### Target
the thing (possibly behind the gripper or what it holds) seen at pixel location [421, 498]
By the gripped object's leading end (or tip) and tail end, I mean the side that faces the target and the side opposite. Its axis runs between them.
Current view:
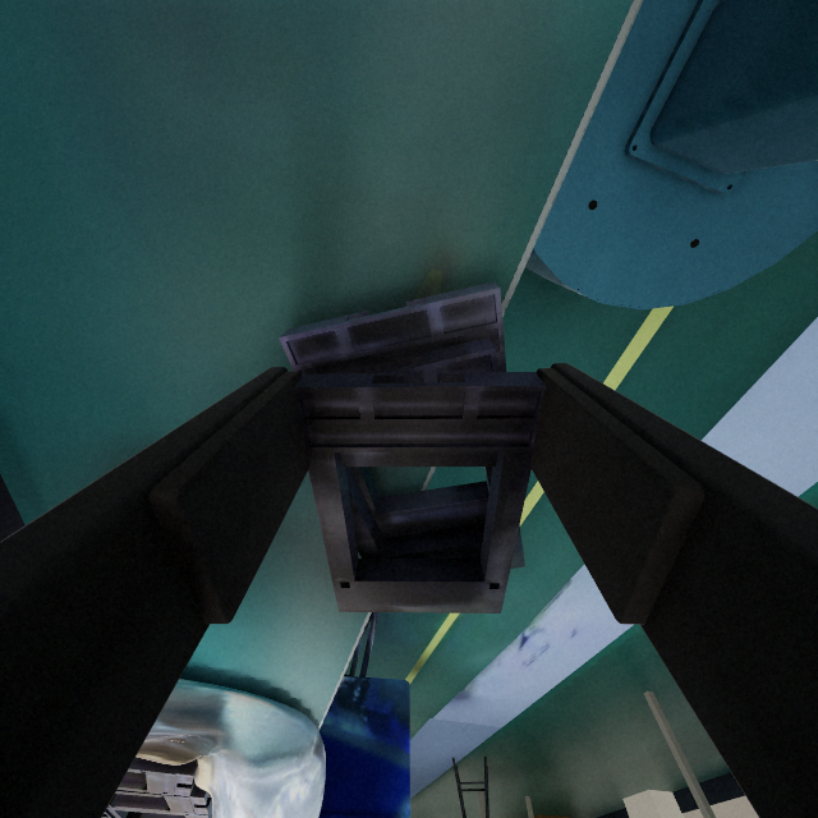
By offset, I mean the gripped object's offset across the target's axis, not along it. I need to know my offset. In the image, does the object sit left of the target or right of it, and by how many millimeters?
Left of it, 0.9 mm
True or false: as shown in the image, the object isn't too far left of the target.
False
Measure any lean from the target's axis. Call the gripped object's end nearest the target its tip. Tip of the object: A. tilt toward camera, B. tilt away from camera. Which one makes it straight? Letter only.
A
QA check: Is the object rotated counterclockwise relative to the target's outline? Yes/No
No
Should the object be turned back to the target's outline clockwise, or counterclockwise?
counterclockwise
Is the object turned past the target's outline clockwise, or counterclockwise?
clockwise
